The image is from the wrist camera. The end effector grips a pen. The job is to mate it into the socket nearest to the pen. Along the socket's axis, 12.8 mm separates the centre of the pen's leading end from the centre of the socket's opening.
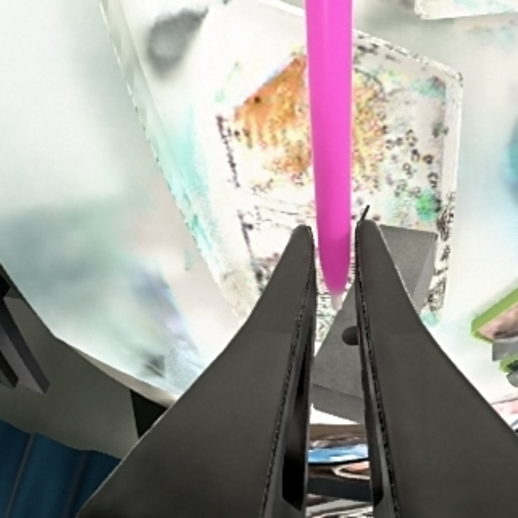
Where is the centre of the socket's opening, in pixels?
[354, 335]

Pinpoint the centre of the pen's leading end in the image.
[336, 306]

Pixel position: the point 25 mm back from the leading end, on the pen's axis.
[334, 249]

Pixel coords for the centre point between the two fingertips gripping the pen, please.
[335, 239]

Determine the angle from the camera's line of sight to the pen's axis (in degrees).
31

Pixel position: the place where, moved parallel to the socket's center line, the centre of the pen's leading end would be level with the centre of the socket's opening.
[342, 331]

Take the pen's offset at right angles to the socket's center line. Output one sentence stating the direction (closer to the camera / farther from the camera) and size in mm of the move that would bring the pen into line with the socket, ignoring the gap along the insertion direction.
Move it 2.1 mm closer to the camera.

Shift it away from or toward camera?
Toward

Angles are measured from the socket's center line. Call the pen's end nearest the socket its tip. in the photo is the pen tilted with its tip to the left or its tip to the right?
left

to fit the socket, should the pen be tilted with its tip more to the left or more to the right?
right

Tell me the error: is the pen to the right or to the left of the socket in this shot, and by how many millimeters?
To the left, 2.8 millimeters

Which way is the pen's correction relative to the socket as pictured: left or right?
Right

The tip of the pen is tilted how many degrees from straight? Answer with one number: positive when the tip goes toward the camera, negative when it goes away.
-7°
